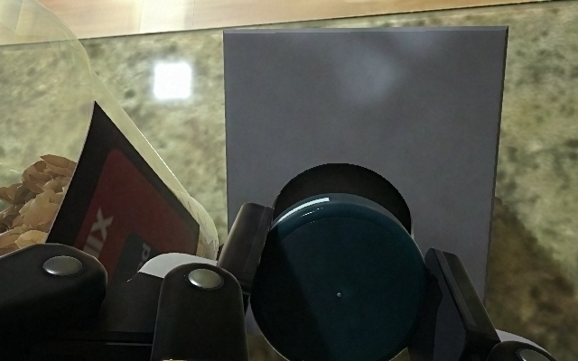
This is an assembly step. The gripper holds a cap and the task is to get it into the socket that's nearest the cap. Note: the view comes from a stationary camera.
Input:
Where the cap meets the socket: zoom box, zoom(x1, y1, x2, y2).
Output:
zoom(220, 91, 490, 361)
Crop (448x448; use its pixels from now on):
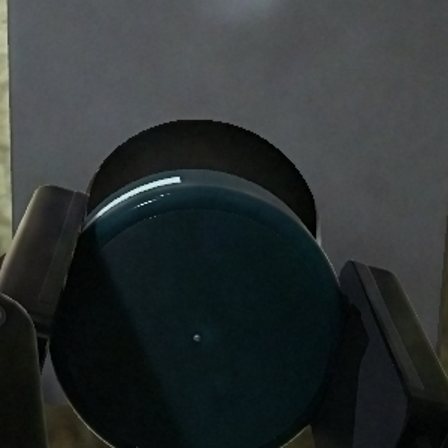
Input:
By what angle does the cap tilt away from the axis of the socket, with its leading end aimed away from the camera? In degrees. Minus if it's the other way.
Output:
+3
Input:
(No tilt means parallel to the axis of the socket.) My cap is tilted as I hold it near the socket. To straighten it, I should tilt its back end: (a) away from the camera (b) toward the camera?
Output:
a
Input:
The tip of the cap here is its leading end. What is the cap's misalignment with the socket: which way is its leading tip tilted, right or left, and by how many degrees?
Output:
Left, 6 degrees
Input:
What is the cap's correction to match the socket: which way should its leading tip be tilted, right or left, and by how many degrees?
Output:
Right, 6 degrees
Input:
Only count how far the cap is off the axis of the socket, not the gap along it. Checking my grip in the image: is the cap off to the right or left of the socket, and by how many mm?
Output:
Right, 0.7 mm
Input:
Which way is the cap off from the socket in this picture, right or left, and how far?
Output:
Right, 0.7 mm
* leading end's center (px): (191, 301)
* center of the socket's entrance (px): (197, 239)
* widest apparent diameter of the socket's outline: 244 px
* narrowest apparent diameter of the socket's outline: 230 px
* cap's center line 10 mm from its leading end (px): (195, 325)
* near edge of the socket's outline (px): (216, 120)
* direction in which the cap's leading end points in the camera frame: [0.04, -0.16, 0.99]
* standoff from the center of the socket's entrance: 28.9 mm
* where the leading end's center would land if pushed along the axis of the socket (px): (200, 242)
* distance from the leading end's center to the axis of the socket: 0.8 mm
